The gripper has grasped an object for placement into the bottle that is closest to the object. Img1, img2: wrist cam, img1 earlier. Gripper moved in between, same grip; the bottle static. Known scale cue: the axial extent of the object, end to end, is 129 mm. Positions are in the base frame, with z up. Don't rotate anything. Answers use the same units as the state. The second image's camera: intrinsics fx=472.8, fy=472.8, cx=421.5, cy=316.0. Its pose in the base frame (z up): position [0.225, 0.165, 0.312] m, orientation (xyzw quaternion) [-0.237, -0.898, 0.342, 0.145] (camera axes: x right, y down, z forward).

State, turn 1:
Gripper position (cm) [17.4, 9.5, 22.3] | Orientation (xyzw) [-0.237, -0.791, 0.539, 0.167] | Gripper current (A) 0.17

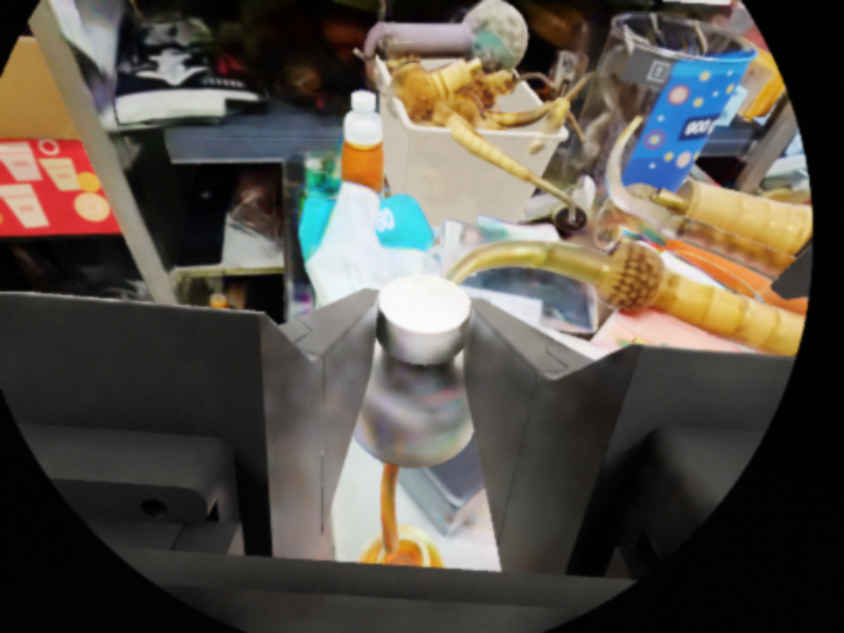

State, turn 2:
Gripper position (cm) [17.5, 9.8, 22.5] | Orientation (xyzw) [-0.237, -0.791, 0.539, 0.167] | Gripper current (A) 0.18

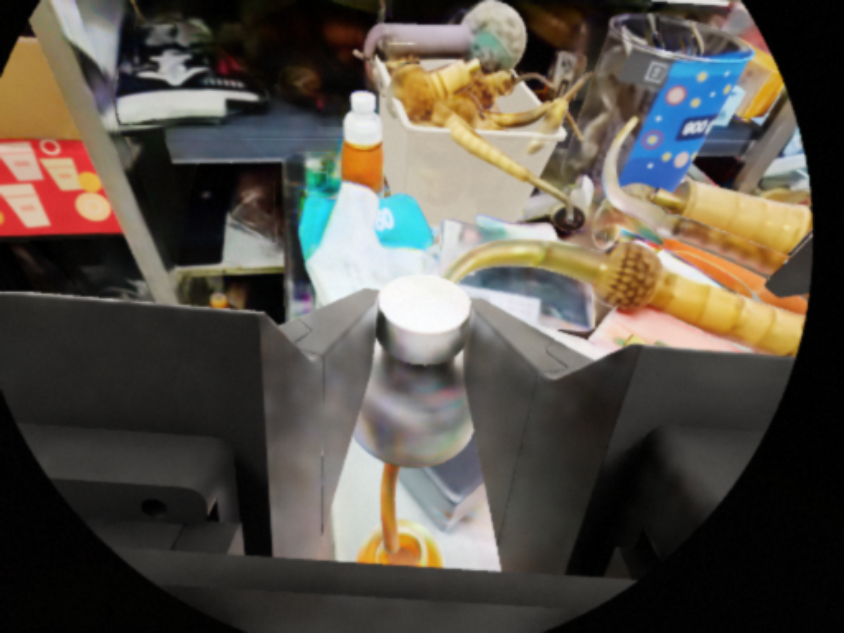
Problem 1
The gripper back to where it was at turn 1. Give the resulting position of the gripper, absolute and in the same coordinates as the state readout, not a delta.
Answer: [17.4, 9.5, 22.3]
